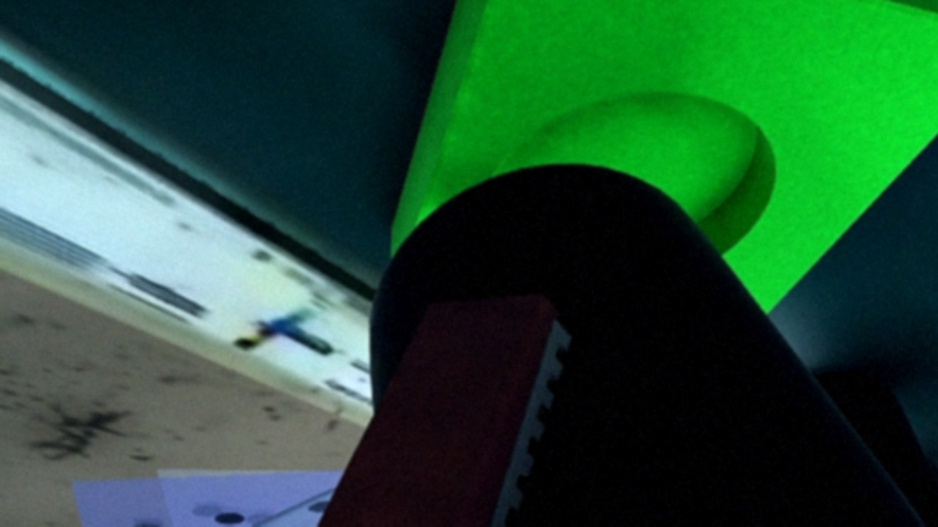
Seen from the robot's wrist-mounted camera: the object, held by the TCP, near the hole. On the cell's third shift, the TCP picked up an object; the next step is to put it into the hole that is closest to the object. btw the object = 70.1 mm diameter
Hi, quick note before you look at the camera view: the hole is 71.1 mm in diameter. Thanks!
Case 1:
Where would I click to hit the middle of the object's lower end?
(540, 302)

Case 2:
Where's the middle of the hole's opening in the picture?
(628, 207)

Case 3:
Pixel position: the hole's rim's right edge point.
(776, 177)

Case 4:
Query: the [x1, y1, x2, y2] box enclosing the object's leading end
[374, 159, 692, 417]

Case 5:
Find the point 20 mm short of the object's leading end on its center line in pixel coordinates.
(566, 372)

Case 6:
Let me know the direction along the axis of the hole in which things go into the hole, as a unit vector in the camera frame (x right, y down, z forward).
[-0.11, -0.74, 0.66]

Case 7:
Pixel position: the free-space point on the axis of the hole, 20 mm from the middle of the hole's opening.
(646, 273)

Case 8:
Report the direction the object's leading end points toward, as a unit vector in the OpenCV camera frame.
[-0.23, -0.53, 0.81]

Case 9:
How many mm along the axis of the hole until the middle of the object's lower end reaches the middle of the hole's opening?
30 mm

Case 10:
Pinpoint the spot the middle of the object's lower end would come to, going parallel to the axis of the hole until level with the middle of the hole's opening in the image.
(524, 197)

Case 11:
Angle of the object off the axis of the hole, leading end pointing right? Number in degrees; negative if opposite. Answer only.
-10

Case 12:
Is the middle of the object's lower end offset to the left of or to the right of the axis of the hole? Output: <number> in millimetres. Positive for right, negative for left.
-24

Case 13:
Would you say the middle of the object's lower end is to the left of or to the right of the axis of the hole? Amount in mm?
24 mm left

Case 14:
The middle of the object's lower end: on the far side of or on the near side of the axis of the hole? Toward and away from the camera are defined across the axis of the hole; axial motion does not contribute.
Near side

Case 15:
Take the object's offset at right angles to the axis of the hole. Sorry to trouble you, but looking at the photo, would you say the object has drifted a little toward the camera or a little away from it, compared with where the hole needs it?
toward

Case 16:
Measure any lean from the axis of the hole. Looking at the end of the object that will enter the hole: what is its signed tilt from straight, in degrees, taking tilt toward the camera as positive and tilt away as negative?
-13°
